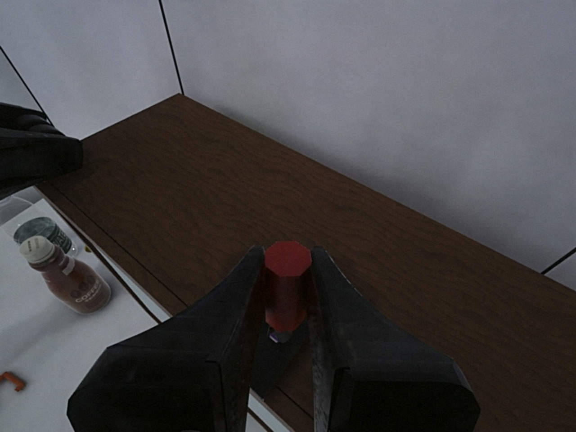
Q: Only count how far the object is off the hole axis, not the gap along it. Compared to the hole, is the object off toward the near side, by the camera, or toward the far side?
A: Toward the near side, 5 mm.
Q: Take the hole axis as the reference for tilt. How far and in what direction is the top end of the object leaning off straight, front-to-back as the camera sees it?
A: 9° away from the camera
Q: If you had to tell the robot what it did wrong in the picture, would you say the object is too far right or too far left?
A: I'd say it's too far right.
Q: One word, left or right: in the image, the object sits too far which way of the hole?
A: right
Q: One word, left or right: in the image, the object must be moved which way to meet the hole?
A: left
